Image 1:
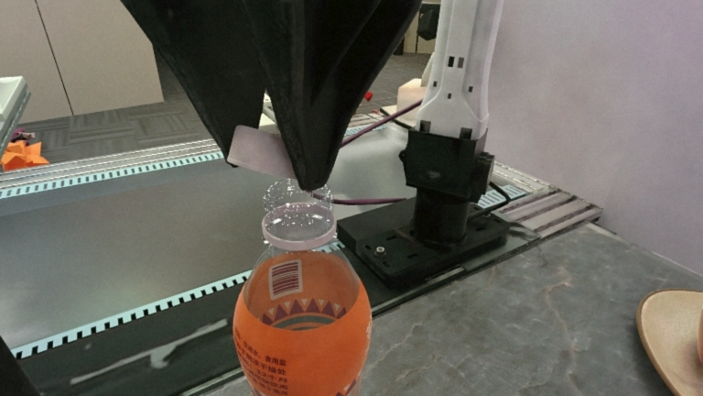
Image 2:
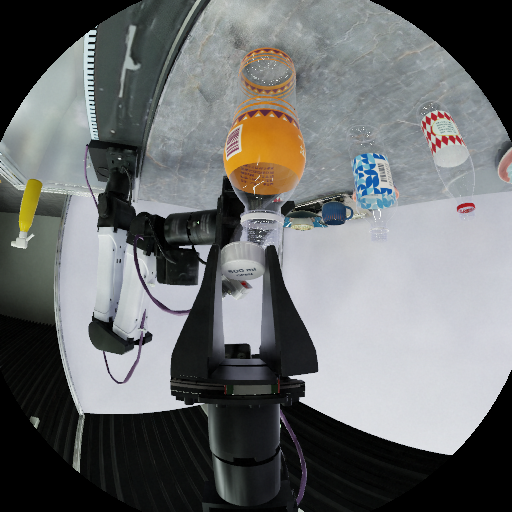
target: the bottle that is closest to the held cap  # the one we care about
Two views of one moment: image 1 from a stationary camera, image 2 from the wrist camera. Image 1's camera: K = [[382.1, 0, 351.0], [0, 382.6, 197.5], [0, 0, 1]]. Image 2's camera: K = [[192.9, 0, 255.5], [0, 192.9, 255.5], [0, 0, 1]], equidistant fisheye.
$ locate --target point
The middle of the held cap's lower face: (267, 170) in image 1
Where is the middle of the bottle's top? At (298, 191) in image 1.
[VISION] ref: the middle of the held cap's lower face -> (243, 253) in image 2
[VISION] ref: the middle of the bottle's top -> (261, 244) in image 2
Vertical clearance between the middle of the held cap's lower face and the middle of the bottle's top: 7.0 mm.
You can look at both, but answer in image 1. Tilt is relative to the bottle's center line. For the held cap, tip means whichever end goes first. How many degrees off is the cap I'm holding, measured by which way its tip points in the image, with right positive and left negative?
-17°
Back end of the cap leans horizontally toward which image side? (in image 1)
Right
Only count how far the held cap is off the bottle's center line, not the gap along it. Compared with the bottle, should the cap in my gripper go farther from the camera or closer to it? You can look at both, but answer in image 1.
It should go closer to the camera.
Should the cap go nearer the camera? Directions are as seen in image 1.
Yes
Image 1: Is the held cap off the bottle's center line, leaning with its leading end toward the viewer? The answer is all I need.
Yes
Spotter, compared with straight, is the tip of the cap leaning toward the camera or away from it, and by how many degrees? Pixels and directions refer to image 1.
Toward the camera, 20°
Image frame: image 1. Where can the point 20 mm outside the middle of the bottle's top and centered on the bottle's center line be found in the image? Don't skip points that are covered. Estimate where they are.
(295, 142)
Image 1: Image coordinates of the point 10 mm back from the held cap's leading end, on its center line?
(273, 144)
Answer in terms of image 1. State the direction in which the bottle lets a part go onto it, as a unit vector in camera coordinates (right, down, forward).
[-0.03, 0.88, 0.48]
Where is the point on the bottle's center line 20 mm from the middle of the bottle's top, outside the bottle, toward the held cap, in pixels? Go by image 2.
(260, 273)
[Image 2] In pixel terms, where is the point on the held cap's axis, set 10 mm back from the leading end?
(242, 266)
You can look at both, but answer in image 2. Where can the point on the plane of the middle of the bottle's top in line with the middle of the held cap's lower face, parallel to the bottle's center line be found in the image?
(243, 243)
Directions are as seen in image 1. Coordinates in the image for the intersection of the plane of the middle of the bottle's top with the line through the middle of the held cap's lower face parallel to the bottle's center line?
(268, 186)
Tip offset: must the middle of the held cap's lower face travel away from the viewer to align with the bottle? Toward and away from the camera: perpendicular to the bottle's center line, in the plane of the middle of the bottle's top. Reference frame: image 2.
No
